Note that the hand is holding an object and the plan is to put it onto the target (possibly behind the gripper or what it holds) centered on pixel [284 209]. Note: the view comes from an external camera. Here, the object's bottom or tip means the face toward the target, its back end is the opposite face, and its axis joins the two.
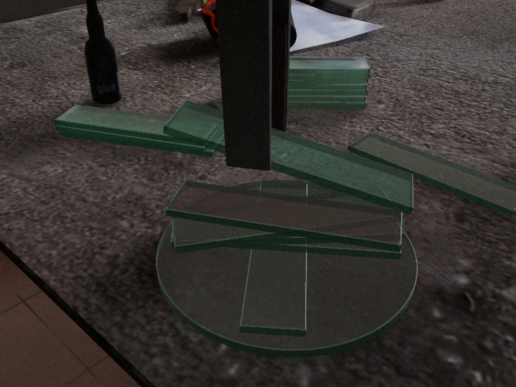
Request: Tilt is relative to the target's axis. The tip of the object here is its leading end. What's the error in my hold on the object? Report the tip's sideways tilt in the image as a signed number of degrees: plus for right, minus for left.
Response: -13°
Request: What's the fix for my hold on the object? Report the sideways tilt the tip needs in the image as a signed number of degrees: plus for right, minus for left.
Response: 13°
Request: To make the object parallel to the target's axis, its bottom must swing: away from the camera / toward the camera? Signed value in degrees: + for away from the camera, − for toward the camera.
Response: -3
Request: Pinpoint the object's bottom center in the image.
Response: (290, 157)
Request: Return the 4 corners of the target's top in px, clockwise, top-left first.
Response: (186, 180), (402, 209), (402, 244), (166, 209)
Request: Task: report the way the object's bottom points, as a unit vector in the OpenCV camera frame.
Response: [-0.22, 0.77, 0.60]
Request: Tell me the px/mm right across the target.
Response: 1.9
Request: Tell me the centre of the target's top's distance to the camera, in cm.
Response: 27.7 cm
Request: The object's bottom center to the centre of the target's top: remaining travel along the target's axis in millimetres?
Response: 32 mm
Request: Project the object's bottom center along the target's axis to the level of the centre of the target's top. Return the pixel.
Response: (288, 211)
